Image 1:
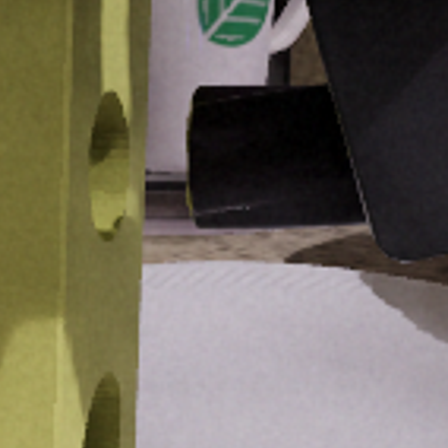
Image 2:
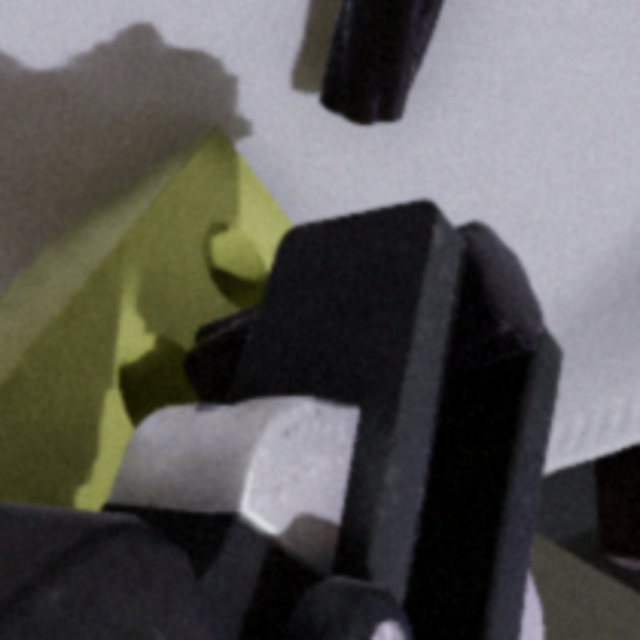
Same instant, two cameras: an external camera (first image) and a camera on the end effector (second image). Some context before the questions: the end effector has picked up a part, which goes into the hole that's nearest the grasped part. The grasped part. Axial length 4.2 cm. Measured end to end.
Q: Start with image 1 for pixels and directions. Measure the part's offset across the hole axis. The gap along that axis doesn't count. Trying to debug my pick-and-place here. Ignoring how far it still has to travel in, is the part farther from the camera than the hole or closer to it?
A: Closer

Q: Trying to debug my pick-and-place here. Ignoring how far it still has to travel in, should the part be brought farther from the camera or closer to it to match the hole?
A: Farther

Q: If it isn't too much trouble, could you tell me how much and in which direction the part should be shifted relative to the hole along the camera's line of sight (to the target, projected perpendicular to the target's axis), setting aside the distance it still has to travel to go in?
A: 1 mm away from the camera

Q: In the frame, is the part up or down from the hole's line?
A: It's up from the line in the frame.

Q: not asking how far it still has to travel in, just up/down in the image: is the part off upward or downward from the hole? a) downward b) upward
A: b

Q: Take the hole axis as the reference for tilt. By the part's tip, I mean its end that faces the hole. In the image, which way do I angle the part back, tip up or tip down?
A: Tip up

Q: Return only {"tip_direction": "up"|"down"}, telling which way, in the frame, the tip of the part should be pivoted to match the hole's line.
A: {"tip_direction": "up"}

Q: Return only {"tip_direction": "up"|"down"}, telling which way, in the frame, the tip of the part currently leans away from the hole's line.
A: {"tip_direction": "down"}

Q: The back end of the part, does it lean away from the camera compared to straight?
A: No

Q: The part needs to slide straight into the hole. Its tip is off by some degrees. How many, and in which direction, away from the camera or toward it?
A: 3 degrees, away from the camera.
